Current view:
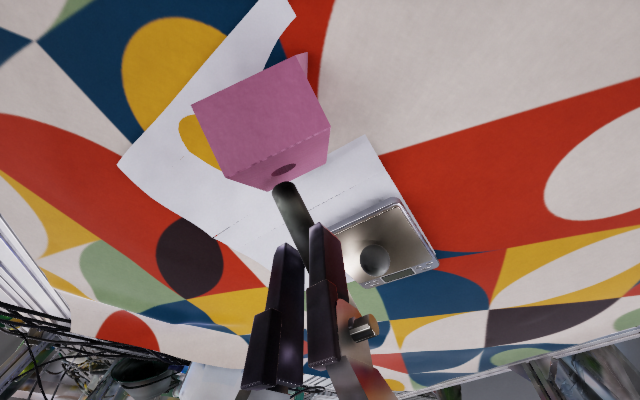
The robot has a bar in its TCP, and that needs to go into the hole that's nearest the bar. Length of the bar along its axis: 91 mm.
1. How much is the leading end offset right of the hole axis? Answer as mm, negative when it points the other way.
-5.5

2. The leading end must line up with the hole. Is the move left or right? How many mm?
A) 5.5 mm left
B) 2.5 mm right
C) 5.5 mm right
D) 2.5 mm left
C

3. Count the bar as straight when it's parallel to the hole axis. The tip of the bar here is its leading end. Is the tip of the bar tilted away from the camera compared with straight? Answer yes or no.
yes

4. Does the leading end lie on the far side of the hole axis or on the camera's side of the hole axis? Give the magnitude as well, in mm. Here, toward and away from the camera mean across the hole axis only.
Hard to tell from this view: probably between 6.0 mm to the camera's side and 5.0 mm to the far side. I'd look again from closer, or from another side.

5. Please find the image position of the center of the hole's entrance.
x=283, y=170

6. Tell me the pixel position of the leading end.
x=280, y=184

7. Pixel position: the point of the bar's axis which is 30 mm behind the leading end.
x=301, y=227

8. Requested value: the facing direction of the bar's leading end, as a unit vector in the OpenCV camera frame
[-0.46, -0.86, 0.24]

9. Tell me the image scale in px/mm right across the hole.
1.6

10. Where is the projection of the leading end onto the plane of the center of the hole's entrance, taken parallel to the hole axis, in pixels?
x=276, y=175
